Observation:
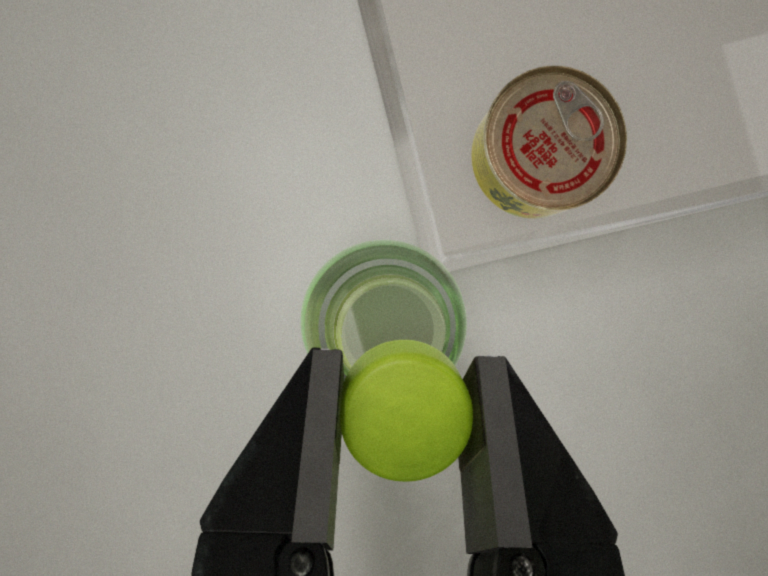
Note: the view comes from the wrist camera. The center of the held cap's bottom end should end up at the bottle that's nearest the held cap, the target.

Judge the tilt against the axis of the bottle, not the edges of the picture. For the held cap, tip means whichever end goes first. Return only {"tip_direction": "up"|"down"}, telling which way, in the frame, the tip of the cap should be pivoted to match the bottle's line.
{"tip_direction": "down"}

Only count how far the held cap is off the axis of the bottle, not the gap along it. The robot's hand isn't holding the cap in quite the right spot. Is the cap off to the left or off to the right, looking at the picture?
It's off to the right.

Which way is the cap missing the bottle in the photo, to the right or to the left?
It's missing it to the right.

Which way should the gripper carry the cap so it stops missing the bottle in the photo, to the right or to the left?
It should carry it to the left.

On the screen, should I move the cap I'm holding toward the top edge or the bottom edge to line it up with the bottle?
top
